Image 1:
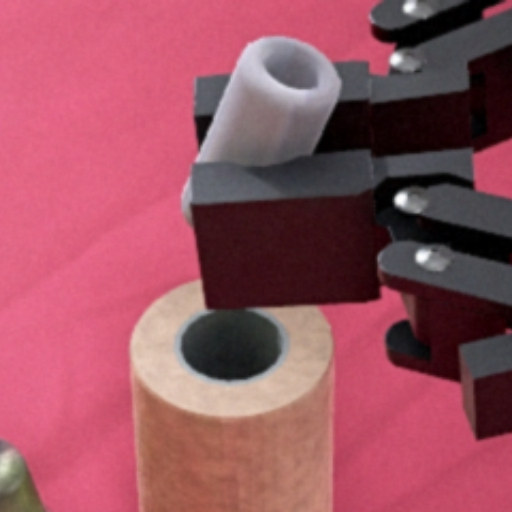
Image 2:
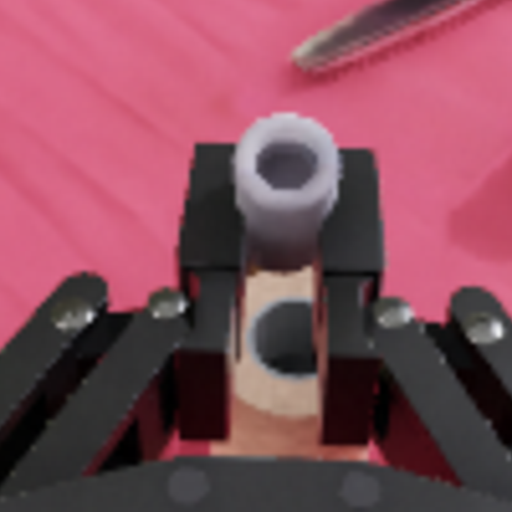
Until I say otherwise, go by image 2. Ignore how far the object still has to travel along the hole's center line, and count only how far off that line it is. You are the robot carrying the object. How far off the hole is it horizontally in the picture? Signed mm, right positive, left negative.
-3 mm
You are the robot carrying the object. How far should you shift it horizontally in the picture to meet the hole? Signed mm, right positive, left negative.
+3 mm
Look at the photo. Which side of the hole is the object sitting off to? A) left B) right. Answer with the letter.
A
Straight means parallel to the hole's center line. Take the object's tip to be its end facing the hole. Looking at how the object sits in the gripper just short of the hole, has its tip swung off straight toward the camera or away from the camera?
Its tip has swung 19° away from the camera.
